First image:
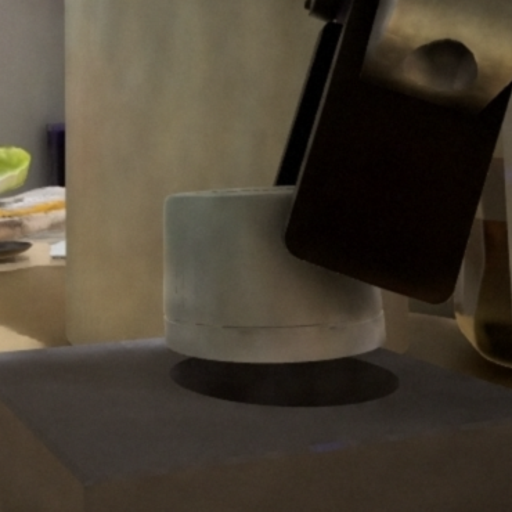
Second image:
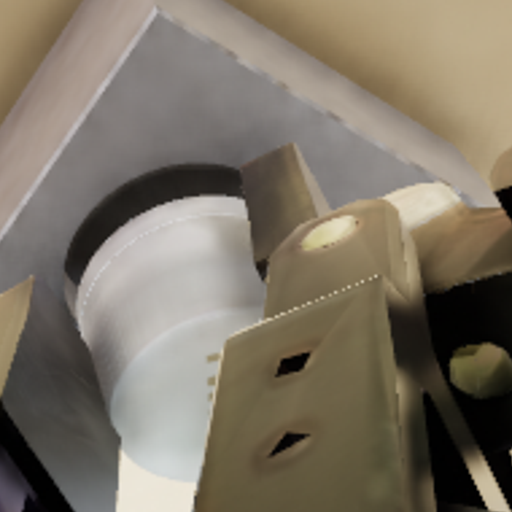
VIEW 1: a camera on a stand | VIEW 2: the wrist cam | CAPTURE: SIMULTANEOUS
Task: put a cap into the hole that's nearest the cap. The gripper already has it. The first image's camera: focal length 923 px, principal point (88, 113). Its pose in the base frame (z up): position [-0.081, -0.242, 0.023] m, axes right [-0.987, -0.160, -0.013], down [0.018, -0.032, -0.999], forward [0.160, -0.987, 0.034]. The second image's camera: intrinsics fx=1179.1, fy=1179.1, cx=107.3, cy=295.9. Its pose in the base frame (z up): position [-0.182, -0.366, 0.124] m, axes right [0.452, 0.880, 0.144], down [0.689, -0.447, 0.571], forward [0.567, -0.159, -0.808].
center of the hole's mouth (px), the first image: (282, 374)
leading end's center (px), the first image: (273, 338)
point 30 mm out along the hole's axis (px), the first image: (278, 168)
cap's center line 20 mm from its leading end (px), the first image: (264, 201)
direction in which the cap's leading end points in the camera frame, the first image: [0.06, 1.00, -0.05]
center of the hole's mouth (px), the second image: (180, 267)
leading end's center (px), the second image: (191, 293)
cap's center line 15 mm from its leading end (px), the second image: (216, 365)
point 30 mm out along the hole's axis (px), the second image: (229, 406)
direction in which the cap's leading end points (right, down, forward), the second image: [-0.15, -0.61, 0.78]
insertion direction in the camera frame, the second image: [-0.14, -0.57, 0.81]
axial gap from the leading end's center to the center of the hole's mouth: 5.2 mm
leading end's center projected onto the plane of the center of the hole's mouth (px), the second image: (184, 272)
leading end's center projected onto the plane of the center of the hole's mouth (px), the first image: (274, 374)
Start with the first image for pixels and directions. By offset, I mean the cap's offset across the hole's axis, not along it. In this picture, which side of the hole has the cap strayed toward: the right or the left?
It has strayed toward the left.
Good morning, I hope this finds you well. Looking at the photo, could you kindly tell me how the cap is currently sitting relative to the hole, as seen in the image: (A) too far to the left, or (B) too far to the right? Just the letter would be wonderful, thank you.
A
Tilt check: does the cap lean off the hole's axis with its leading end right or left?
right
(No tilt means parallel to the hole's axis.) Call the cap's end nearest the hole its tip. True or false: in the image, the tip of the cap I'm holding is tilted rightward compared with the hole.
True
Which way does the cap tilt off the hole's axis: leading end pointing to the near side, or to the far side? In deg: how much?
near side, 0.6°
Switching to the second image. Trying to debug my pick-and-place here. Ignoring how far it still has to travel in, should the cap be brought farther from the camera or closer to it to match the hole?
Closer
